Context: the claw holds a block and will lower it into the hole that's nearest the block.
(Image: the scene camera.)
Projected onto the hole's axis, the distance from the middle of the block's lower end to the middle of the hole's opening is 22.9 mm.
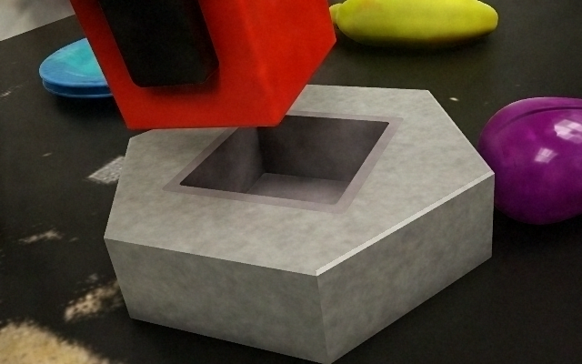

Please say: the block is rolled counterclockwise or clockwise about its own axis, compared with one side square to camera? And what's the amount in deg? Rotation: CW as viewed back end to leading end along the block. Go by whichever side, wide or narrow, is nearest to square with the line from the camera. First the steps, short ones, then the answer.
Across its leading end, its midline runs from (170, 89) to (311, 80)
Square to the camera, that would run from (158, 110) to (314, 59)
So it's rolled about 34° clockwise
Answer: 34 degrees clockwise

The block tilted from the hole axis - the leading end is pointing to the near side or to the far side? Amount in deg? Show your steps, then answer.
If it were straight, the block would be seen about 69° from end-on
It's seen about 67° from end-on
Its back end leans 69 - 67 = 2° to the near side, so its leading end points to the far side
Answer: 2 degrees to the far side

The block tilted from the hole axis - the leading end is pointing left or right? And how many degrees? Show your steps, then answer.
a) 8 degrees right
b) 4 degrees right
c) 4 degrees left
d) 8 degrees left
Leading end at (236, 85)
20 mm back along its center line: (214, 18)
If it were straight, that would be at (224, 15)
The difference has a component of 10.0 px left
At about 3.77 px/mm, that's 10.0 / 3.77 = 2.7 mm
Its back end leans asin(2.7 / 20) = 8° that way, so its leading end points right
Answer: a

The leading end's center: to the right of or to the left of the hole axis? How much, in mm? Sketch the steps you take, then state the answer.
Leading end at (236, 85), hole at (288, 152)
Gap along the axis ≈ 22.9 mm
Pushed straight in, it lands at (249, 156)
Its miss has a component of 39.5 px left
Scale that way ≈ 3.34 px/mm
Offset = 39.5 / 3.34 = 11.8 mm
Answer: 11.8 mm left

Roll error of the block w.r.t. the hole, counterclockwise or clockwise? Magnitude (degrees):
1 degree counterclockwise

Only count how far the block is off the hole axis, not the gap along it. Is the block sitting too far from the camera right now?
Yes

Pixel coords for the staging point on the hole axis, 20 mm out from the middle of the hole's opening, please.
(279, 89)

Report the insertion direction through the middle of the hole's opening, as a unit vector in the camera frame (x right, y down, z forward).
[0.13, 0.86, 0.50]

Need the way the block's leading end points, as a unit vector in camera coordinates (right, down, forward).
[0.25, 0.80, 0.54]
